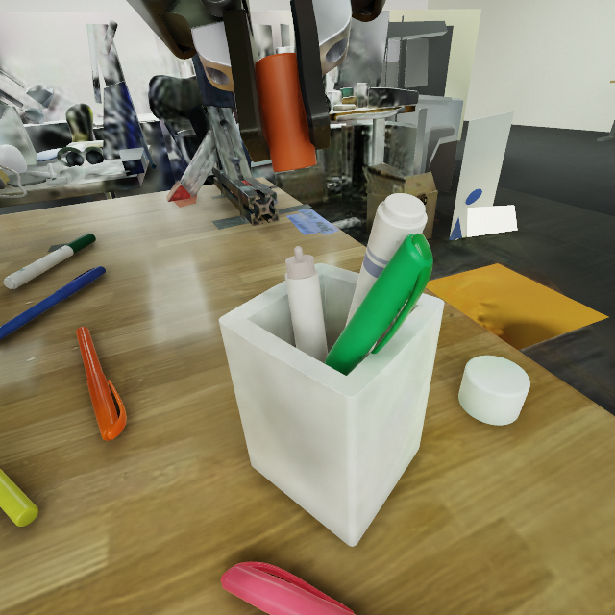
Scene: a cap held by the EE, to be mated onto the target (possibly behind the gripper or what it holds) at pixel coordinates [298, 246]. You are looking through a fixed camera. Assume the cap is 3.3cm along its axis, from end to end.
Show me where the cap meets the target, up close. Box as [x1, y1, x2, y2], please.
[190, 70, 430, 310]
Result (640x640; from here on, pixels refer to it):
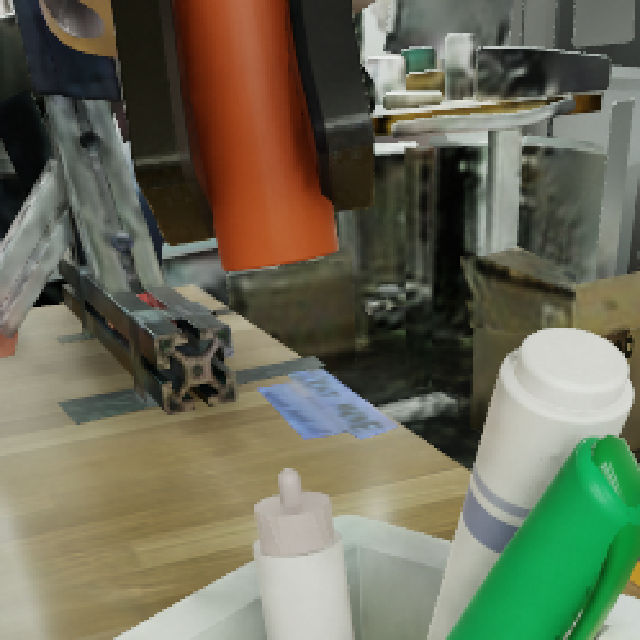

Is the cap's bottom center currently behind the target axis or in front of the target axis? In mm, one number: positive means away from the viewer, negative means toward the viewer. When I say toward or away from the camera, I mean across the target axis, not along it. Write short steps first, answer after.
Bottom at x=280, y=261, target at x=288, y=471
Gap along the axis ≈ 31.1 mm
Pushed straight on, it lands at x=296, y=475
Its miss has a component of 5.4 px toward the viewer
Scale that way ≈ 2.56 px/mm
Offset = 5.4 / 2.56 = 2.1 mm
Answer: -2.1

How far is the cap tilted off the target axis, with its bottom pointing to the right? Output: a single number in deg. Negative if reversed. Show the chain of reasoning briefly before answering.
Bottom at x=280, y=261
20 mm back along its center line: x=253, y=92
If it were straight, that would be at x=267, y=89
The difference has a component of 15.0 px to the left
At about 8.07 px/mm, that's 15.0 / 8.07 = 1.9 mm
Its top leans asin(1.9 / 20) = 5° that way, so its bottom points to the right
Answer: 5

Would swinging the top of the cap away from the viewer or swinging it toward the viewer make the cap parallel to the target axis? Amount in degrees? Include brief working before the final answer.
If it were straight, the cap would be seen about 79° from end-on
It's seen about 86° from end-on
Its top leans 86 - 79 = 7° away from the viewer, so its bottom points toward the viewer
Answer: Toward, 7°

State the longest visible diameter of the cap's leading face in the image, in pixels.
118 px

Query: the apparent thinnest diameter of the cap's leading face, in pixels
8 px

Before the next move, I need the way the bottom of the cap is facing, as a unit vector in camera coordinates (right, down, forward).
[0.16, 0.89, 0.43]

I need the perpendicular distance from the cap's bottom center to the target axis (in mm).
2.4 mm
